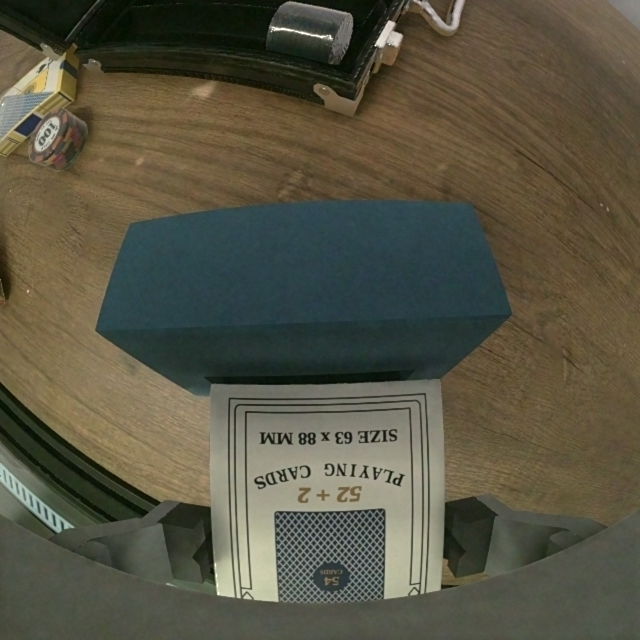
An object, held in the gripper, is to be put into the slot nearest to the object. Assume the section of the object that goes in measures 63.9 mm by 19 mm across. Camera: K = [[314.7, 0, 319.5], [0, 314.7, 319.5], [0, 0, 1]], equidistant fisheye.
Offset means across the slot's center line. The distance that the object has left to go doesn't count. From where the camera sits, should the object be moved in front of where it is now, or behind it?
behind

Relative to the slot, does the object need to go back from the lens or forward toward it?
Back from the lens, 12 mm.

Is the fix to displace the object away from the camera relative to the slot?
Yes

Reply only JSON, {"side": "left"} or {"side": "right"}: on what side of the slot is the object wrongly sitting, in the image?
{"side": "right"}

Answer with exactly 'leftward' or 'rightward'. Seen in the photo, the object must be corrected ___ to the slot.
leftward

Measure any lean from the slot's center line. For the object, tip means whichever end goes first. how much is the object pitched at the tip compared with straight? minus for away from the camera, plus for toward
+7°
